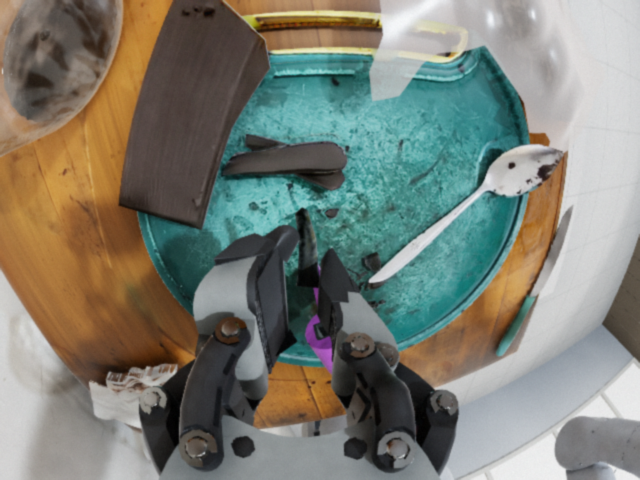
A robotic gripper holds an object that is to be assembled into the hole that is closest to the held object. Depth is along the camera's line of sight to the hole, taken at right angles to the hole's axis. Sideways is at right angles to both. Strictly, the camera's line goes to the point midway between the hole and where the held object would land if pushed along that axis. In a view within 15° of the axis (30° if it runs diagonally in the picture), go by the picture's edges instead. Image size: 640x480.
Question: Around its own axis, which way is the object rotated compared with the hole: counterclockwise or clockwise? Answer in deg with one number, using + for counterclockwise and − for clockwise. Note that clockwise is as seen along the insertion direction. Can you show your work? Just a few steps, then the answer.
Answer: Across its leading end, its midline runs from (296, 284) to (319, 285)
Matched to the hole, that would run from (296, 286) to (319, 283)
So it's rolled about 16° clockwise
Answer: -16
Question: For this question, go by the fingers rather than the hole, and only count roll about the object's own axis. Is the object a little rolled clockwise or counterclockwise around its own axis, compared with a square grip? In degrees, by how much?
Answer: 6 degrees clockwise
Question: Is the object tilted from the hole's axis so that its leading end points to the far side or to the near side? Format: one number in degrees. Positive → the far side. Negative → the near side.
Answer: 11
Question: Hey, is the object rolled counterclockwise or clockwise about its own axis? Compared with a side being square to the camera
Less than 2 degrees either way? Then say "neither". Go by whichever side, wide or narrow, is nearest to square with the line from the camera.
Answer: Clockwise
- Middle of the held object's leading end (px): (308, 284)
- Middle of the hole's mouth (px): (331, 326)
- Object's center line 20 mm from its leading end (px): (305, 250)
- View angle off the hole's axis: 45 degrees
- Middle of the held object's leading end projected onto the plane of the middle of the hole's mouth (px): (331, 325)
